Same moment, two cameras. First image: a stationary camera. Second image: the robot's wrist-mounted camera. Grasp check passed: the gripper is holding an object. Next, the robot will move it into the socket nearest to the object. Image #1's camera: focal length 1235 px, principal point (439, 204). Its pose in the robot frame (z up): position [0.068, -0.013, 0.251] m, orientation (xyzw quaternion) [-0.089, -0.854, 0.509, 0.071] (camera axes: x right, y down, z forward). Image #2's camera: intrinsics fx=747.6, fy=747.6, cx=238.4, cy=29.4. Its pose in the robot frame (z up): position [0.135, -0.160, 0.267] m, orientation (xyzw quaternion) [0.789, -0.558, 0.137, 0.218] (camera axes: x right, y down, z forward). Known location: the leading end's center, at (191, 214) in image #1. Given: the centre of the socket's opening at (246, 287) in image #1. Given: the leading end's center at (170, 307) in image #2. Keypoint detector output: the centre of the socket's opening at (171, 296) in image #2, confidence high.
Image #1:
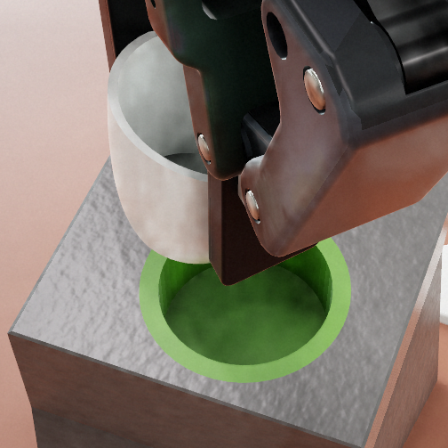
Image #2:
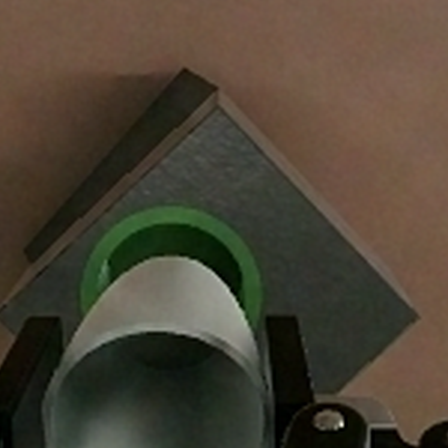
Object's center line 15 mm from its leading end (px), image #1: (203, 169)
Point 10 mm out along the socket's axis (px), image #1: (246, 266)
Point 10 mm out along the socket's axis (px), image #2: (168, 310)
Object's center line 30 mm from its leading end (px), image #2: (160, 400)
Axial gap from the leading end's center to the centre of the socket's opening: 36.5 mm
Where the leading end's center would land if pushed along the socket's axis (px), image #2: (180, 254)
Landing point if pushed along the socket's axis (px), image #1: (196, 298)
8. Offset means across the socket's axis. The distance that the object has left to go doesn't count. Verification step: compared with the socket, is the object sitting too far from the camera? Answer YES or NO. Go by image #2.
NO
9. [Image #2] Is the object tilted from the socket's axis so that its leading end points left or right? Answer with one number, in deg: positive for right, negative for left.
-2
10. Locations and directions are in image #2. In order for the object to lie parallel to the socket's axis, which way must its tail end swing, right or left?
Left
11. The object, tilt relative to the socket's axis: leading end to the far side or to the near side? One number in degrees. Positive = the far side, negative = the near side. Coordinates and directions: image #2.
-12
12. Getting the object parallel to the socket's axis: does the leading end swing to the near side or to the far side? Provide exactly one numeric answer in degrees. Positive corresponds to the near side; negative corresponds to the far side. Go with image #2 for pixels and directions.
-12
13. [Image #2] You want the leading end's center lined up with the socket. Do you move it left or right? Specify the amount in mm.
Left, 0.4 mm
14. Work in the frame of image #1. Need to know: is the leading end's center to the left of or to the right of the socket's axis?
Left
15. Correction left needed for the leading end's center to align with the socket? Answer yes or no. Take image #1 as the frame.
No
